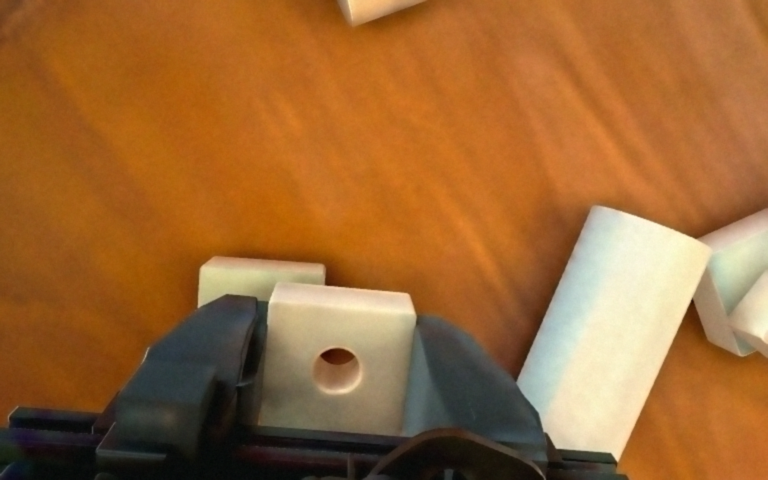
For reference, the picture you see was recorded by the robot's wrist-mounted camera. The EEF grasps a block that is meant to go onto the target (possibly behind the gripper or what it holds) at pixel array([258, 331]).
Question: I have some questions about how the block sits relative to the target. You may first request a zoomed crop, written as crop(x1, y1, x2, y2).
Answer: crop(40, 30, 490, 480)
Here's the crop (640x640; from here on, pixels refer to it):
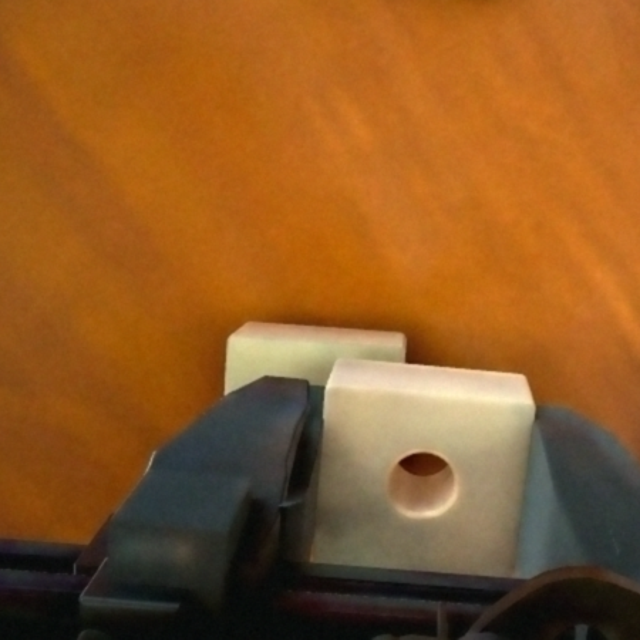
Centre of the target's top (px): (311, 428)
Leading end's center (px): (423, 449)
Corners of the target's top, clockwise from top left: (225, 333), (406, 346), (393, 519), (216, 510)
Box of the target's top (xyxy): [216, 333, 406, 519]
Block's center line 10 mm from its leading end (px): (422, 474)
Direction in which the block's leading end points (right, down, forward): [-0.06, -0.22, 0.97]
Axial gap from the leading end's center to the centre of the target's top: 3 mm
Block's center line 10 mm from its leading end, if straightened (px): (424, 468)
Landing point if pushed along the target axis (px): (423, 443)
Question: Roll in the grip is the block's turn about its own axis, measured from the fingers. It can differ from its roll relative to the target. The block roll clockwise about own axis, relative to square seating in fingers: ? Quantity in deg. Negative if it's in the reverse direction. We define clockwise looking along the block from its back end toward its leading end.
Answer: 0
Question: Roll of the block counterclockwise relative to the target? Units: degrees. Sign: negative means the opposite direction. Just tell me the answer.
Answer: -1
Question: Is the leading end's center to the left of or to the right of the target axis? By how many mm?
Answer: 19 mm right
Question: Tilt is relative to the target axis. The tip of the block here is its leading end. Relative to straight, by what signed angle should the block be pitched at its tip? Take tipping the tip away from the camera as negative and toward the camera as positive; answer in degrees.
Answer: -6°
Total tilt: 6°
